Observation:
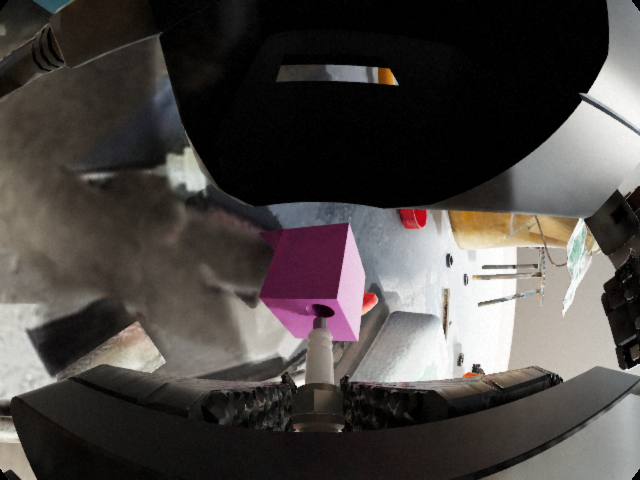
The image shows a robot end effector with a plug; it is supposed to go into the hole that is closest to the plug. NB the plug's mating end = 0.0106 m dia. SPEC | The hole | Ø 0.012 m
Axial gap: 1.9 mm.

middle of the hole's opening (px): [320, 311]
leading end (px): [320, 319]
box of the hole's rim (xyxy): [306, 304, 334, 317]
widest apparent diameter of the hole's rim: 29 px
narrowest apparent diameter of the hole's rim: 13 px
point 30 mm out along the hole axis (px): [305, 379]
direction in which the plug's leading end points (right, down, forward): [0.01, -0.64, 0.77]
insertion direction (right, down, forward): [0.18, -0.73, 0.66]
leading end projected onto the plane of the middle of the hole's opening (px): [320, 315]
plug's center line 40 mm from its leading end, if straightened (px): [300, 411]
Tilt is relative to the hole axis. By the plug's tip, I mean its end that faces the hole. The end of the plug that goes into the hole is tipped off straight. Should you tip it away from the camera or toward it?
toward
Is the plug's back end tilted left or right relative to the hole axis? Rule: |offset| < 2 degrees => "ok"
right
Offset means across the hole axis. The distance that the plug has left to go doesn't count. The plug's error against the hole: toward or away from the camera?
Away
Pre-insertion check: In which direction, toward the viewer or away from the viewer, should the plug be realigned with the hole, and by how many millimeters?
Toward the viewer, 4 mm
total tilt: 13 degrees
